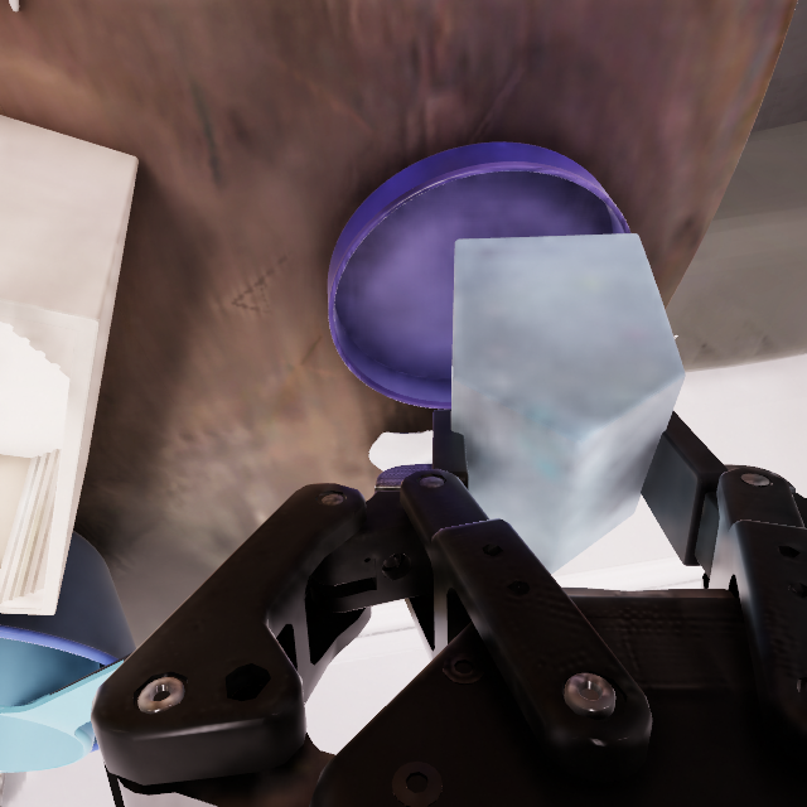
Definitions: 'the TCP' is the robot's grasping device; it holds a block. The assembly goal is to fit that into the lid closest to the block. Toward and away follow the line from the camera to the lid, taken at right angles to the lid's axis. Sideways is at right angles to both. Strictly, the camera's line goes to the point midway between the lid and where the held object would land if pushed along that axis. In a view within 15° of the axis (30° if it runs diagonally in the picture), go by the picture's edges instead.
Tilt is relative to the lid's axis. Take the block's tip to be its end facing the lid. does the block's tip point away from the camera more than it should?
yes
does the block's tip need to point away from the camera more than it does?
no
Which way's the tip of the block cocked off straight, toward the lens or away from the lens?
Away
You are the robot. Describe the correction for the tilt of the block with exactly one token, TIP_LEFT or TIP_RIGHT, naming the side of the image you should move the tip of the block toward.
TIP_LEFT
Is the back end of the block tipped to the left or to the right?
left
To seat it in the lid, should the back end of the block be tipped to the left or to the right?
right
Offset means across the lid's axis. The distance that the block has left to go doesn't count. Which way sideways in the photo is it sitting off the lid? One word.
right
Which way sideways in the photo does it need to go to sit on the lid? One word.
left
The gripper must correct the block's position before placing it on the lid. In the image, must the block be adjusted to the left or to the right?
To the left
